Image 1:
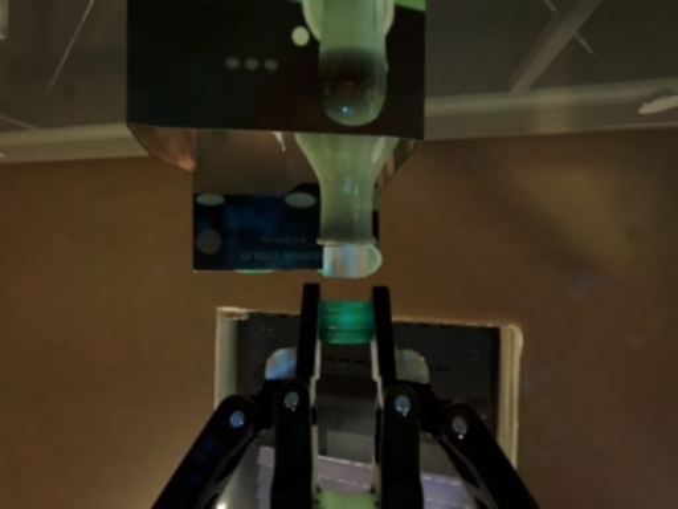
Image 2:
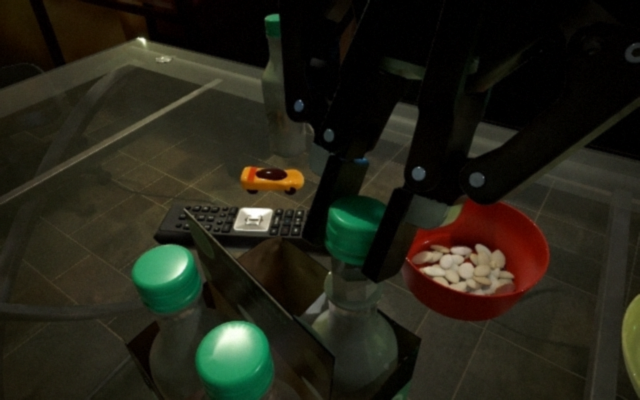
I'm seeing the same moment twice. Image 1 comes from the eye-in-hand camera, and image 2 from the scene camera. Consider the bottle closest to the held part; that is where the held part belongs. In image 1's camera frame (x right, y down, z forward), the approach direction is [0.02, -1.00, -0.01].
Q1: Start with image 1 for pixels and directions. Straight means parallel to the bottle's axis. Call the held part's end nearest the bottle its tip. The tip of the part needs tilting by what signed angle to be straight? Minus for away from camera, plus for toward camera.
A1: +11°
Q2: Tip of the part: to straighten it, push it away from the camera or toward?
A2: Toward
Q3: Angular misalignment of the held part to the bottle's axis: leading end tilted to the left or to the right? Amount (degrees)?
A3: 0°
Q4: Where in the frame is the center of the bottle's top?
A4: (345, 275)
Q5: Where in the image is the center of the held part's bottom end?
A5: (345, 301)
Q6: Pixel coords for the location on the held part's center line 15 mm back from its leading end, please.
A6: (345, 335)
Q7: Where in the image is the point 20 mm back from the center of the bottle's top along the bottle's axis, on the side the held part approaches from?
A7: (344, 319)
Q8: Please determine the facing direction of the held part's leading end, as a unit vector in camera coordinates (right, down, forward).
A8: [0.01, -0.98, 0.19]
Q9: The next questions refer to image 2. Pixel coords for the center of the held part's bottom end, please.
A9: (355, 244)
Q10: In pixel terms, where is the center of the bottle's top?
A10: (354, 263)
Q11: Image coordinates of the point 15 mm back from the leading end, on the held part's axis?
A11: (361, 214)
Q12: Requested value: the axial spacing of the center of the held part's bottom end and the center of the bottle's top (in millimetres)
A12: 11.6 mm
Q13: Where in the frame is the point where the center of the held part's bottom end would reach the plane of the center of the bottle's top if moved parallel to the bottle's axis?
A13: (355, 263)
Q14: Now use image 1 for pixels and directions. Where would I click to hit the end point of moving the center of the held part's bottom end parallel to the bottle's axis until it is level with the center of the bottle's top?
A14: (346, 275)
